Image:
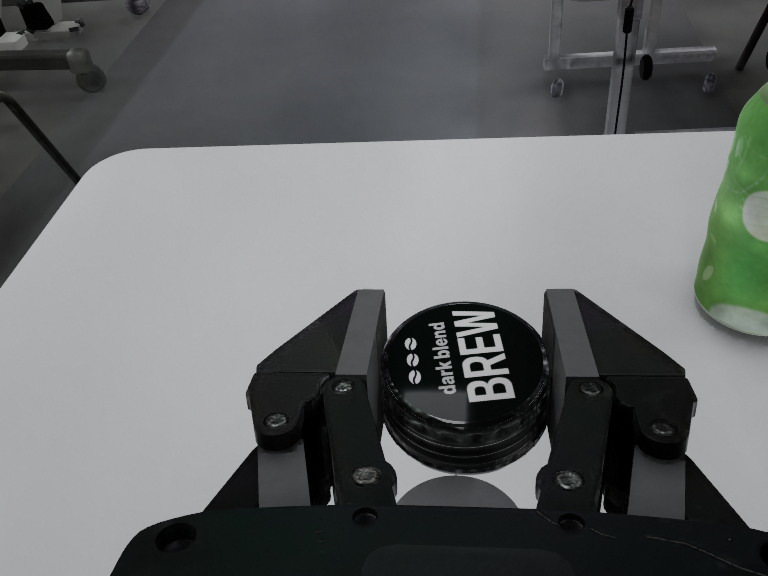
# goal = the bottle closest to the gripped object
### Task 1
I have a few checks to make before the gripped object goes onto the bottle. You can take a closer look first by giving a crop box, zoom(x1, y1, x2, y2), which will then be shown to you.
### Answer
zoom(270, 206, 640, 576)
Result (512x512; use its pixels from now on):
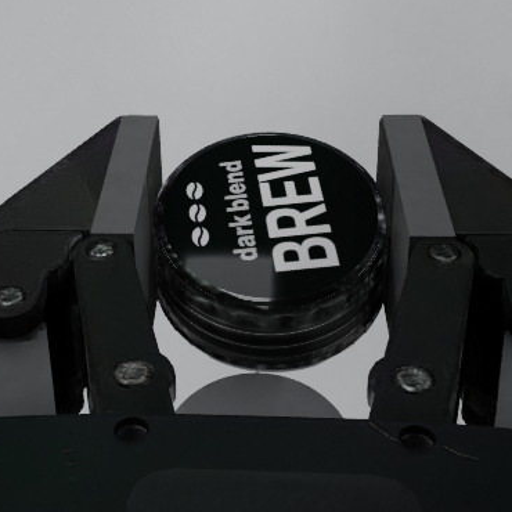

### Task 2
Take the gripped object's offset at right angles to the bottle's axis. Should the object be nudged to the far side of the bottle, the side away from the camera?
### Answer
No

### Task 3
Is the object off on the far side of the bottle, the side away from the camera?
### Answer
Yes

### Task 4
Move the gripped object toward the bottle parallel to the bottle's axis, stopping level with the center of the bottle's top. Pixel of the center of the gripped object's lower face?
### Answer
(271, 359)

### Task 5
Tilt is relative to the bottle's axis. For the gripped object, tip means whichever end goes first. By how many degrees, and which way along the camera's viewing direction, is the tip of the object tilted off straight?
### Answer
3° away from the camera

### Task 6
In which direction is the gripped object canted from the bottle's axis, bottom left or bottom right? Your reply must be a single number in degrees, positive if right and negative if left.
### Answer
-1

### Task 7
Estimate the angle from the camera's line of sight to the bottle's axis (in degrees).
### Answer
31°

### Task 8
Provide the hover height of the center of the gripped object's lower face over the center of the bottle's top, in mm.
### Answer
23 mm

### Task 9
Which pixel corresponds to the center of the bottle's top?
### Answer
(256, 456)

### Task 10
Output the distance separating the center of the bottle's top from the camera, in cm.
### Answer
18.6 cm
